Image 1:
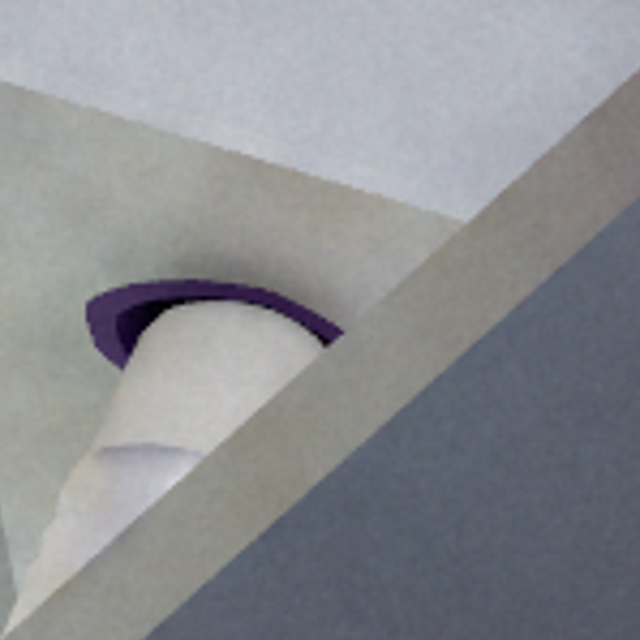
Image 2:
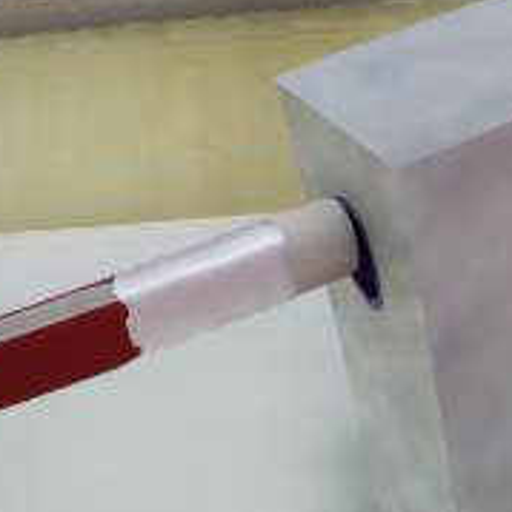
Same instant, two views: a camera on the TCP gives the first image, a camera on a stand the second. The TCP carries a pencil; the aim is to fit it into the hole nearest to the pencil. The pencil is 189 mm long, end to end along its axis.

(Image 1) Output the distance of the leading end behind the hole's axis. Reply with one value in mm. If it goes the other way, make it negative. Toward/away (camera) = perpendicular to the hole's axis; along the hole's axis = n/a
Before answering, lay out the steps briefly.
Image 1: leading end at (256, 350), hole at (247, 370)
Image 2: leading end at (344, 230), hole at (353, 250)
Let g be the gap along the axis, d the offset away from image 1's camera, and s the offset to the right in image 1
s ≈ 0.0 mm
In image 1 it looks -0.7 mm out along the axis: 0.89 g + 0.45 d = -0.7
In image 2 it looks -1.7 mm across the axis (down is positive): 0.67 d + 0.75 s = -1.7
Solving: g = 0.5 mm, d = -2.5 mm
Answer: -2.5

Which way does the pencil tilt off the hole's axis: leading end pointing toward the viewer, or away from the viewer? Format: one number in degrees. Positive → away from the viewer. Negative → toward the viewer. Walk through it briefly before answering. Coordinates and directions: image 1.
If it were straight, the pencil would be seen about 63° from end-on
It's seen about 61° from end-on
Its rear end leans 63 - 61 = 2° toward the viewer, so its leading end points away from the viewer
Answer: 2
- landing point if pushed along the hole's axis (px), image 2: (351, 227)
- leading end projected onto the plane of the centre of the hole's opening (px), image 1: (263, 335)

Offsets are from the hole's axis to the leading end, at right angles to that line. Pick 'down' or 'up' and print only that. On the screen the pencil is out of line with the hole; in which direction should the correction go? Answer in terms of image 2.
down

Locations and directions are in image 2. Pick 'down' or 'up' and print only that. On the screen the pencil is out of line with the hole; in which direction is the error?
up
